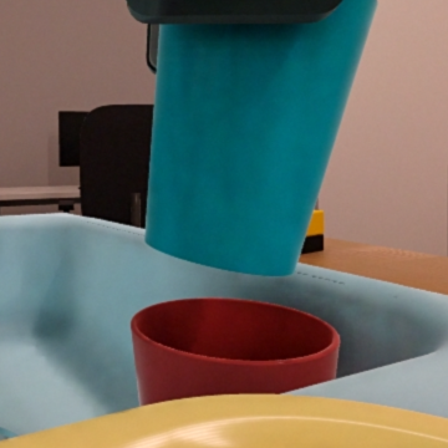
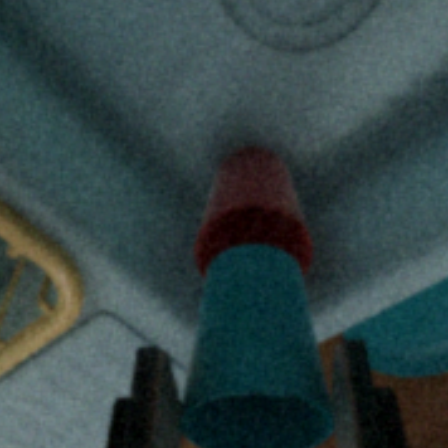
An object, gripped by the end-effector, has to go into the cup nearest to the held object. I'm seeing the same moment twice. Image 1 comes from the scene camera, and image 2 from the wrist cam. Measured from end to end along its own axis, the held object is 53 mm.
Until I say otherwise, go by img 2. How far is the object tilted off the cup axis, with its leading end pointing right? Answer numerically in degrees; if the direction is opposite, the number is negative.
0
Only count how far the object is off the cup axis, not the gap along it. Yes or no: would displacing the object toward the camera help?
No
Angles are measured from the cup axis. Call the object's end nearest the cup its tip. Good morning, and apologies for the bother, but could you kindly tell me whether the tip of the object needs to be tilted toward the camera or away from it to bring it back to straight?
Away
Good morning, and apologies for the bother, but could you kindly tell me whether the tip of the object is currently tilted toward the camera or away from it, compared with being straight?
Toward
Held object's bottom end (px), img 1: (216, 254)
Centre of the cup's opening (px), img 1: (229, 323)
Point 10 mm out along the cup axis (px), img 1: (229, 276)
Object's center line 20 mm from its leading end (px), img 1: (233, 161)
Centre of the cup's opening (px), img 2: (253, 255)
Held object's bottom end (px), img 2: (253, 276)
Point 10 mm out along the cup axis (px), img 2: (253, 273)
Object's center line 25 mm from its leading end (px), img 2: (254, 339)
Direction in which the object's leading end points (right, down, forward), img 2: [0.01, -0.78, 0.62]
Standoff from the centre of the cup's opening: 15 mm
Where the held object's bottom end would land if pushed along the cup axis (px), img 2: (253, 249)
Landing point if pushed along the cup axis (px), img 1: (217, 323)
